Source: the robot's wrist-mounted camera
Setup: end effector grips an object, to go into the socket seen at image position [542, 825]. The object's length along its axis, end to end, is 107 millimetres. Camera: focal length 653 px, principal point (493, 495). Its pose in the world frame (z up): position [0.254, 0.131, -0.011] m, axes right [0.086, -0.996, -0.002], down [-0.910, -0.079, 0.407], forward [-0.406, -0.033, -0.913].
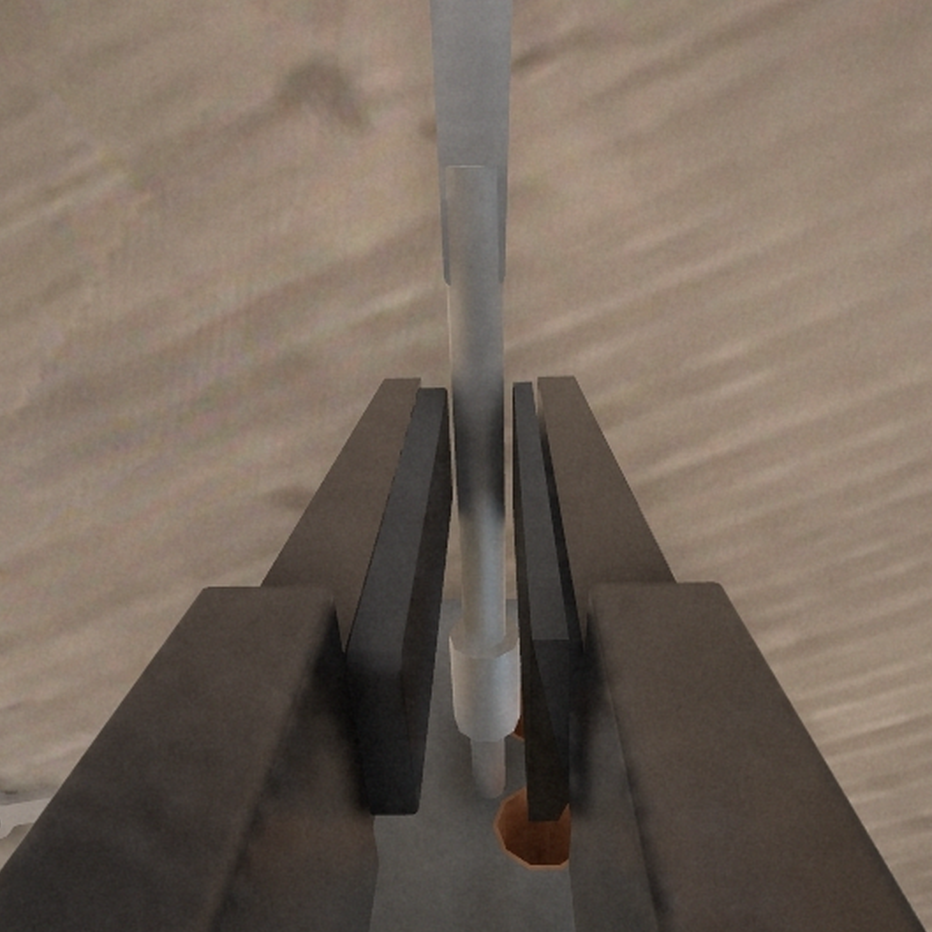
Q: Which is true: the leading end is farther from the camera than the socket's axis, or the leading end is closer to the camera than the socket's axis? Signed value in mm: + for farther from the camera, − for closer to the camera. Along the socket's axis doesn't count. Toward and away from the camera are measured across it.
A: 5.6
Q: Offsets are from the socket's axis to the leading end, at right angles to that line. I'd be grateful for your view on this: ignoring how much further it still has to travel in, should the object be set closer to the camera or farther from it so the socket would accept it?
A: closer
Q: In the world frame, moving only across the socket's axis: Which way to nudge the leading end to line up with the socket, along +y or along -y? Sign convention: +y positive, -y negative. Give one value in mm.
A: -7.7
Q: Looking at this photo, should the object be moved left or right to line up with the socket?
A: It should be moved right.
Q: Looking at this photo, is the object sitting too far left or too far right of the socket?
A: It's sitting too far left.
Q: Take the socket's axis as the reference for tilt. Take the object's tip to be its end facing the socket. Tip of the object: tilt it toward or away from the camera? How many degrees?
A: Toward, 6°
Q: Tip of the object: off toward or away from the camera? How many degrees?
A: Away, 6°
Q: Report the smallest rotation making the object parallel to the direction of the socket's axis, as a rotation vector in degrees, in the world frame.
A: [-1, 6, 0]
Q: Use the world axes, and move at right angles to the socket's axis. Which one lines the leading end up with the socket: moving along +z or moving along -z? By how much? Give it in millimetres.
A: 5.9 mm +z
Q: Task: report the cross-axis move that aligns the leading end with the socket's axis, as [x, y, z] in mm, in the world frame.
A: [0.7, -7.7, 5.9]
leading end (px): (489, 785)
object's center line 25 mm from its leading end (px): (486, 663)
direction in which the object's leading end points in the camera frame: [0.01, 0.87, 0.50]
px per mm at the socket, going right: 7.0
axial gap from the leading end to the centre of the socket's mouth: 1.4 mm
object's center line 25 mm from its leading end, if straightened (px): (487, 650)
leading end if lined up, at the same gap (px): (542, 818)
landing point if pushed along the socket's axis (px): (489, 791)
